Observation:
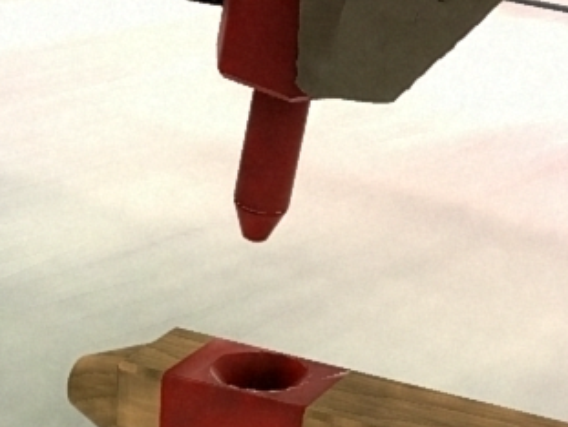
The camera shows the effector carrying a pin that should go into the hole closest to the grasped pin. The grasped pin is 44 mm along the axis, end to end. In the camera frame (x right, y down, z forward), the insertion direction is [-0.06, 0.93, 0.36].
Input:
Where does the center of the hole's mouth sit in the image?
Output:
(259, 370)
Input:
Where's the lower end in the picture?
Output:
(254, 237)
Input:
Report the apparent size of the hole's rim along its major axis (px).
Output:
88
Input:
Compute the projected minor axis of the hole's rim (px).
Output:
35
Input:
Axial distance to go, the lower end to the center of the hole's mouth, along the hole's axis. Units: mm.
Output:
18.8 mm
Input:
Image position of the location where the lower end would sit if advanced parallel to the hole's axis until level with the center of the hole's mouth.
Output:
(245, 376)
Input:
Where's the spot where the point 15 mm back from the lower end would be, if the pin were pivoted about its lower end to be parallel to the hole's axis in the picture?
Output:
(261, 120)
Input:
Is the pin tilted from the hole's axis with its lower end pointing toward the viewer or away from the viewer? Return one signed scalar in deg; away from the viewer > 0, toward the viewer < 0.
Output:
+8
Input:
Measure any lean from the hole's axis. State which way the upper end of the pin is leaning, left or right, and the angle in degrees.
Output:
Right, 7 degrees
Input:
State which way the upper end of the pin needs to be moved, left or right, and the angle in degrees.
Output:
Left, 7 degrees
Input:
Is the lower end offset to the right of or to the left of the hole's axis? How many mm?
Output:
1.7 mm left
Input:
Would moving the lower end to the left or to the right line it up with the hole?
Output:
right
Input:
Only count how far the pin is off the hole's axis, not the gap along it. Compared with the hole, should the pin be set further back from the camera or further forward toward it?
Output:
Further back
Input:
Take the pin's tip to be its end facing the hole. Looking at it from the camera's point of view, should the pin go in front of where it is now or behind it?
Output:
behind
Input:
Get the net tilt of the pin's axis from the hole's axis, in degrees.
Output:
10
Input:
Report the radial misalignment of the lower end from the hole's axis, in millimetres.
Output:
2.7
